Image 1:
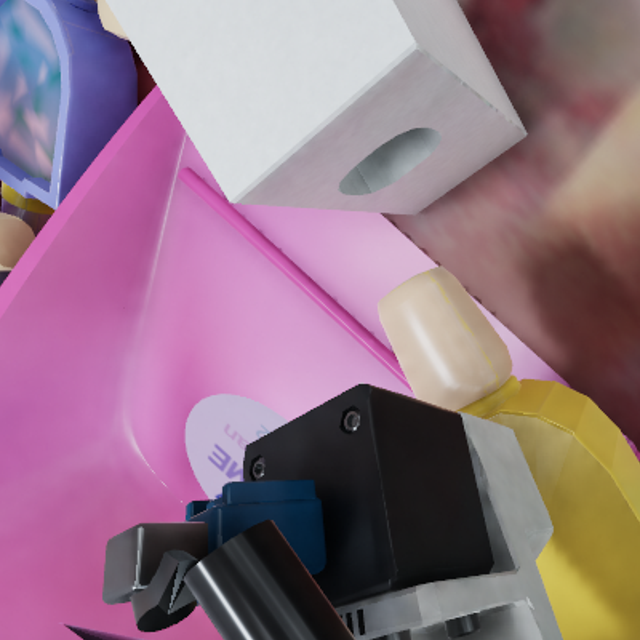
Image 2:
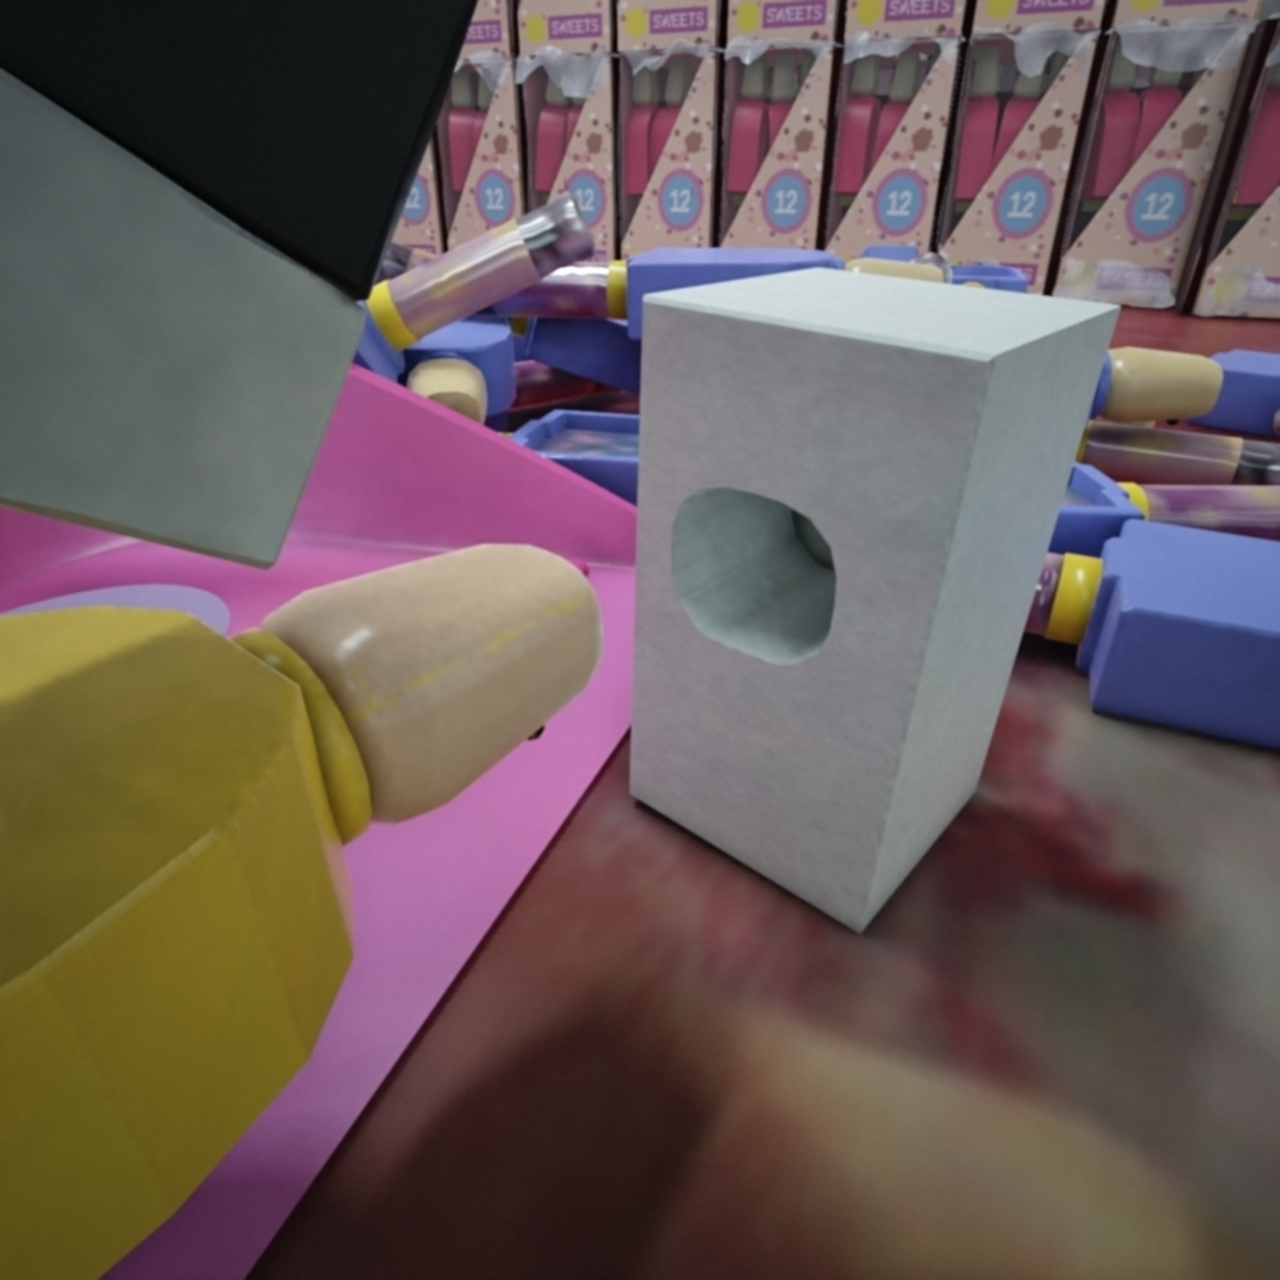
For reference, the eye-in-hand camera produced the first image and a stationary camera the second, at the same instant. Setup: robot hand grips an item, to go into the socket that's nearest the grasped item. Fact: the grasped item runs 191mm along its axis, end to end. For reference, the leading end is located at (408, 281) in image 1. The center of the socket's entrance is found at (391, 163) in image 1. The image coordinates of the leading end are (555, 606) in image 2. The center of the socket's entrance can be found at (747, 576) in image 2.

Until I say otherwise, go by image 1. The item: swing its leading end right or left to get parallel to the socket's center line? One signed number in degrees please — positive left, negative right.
-1
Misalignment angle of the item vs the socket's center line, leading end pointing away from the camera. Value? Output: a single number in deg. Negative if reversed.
-1
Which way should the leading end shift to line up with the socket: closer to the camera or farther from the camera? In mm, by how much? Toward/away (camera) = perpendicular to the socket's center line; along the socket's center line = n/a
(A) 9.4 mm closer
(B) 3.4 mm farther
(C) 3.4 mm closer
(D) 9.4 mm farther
C
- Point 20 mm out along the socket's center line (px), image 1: (431, 235)
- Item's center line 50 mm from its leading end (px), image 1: (503, 440)
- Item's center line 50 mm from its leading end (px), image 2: (161, 807)
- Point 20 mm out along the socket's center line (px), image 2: (657, 626)
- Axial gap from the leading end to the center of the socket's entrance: 26.8 mm
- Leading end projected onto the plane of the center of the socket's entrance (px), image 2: (683, 545)
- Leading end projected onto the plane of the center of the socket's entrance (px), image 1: (354, 189)
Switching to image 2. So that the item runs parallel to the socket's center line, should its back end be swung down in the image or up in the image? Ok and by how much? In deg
Up, 1°
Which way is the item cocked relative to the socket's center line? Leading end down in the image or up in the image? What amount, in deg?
Up, 1°
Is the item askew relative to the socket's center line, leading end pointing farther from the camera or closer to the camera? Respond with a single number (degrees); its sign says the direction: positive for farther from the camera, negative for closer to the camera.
-1
